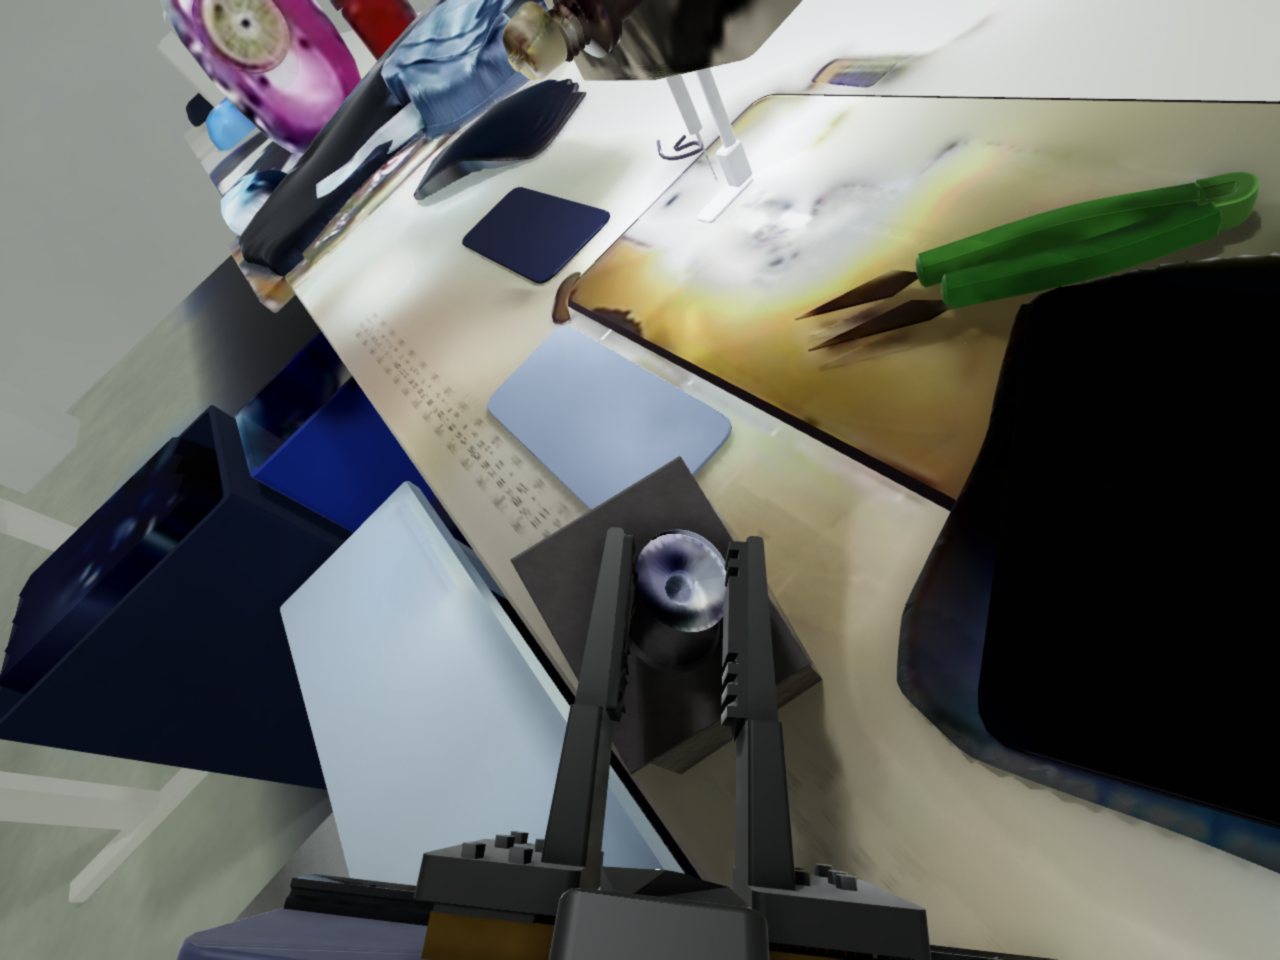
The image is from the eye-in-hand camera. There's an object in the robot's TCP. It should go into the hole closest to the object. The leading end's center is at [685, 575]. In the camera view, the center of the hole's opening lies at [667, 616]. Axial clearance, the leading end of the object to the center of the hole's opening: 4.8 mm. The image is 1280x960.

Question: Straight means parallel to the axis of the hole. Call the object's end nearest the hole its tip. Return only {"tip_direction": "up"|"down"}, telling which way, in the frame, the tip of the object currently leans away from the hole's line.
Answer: {"tip_direction": "up"}
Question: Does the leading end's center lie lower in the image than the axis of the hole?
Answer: no
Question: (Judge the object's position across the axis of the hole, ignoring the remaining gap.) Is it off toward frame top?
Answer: Yes
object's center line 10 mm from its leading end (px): [683, 587]
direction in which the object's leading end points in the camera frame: [0.10, -0.12, 0.99]
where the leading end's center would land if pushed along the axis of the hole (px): [685, 574]
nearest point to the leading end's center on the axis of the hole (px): [667, 618]
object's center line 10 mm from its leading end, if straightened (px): [685, 577]
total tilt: 14°
